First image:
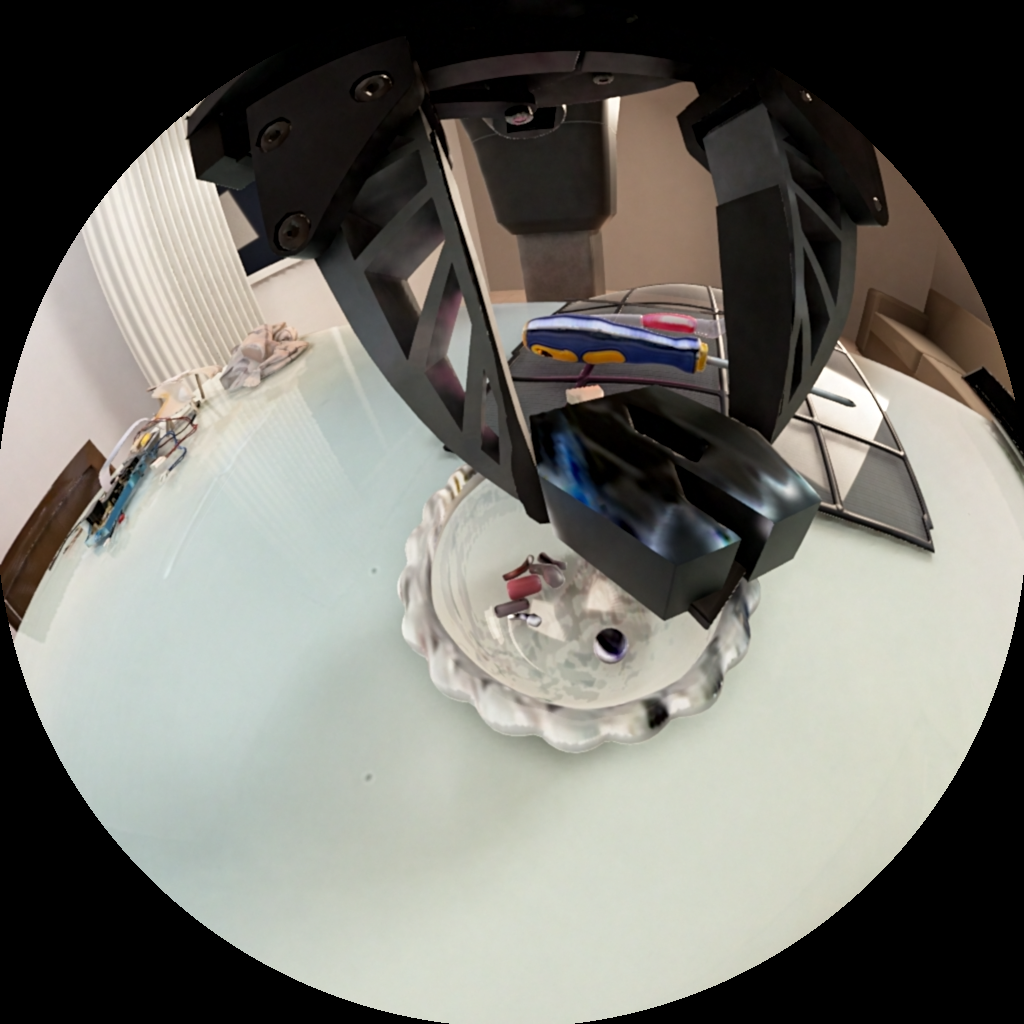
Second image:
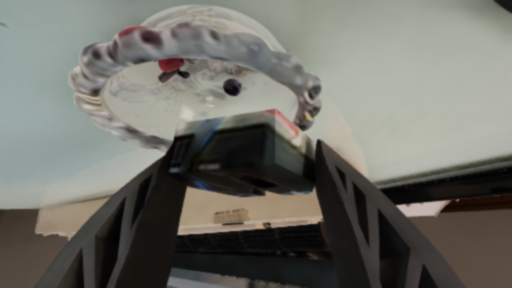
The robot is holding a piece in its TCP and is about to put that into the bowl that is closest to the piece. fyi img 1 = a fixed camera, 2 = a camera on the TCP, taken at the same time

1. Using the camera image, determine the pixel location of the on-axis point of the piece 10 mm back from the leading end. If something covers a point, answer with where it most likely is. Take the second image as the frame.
(253, 168)
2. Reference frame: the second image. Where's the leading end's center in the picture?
(253, 144)
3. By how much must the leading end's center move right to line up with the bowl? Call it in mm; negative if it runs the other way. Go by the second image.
-17.3
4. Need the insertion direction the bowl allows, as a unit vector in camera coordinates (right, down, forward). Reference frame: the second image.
[-0.04, -0.94, 0.34]
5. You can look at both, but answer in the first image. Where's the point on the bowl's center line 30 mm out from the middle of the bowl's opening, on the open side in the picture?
(578, 434)
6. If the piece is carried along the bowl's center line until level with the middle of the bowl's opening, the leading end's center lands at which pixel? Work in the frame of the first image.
(653, 536)
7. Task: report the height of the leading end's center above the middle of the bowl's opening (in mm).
8.5 mm
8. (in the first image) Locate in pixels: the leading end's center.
(659, 512)
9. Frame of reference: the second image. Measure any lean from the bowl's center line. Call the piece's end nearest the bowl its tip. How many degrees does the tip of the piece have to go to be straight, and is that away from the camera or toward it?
3°, toward the camera
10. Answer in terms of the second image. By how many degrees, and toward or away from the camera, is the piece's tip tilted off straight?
3 degrees, away from the camera.
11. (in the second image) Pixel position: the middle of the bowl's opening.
(210, 125)
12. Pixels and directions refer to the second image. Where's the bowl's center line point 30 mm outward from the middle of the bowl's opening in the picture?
(207, 201)
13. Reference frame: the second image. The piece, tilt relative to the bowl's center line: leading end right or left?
right
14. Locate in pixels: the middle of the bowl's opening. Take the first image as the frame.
(580, 540)
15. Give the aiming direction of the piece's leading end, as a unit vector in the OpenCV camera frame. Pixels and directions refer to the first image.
[0.18, 0.69, 0.70]
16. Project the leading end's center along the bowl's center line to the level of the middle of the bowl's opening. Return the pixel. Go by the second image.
(252, 125)
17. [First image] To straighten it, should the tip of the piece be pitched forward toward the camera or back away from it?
The tip should be pitched back away from the camera.
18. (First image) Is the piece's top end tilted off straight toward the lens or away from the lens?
Away from the lens, 2 degrees.
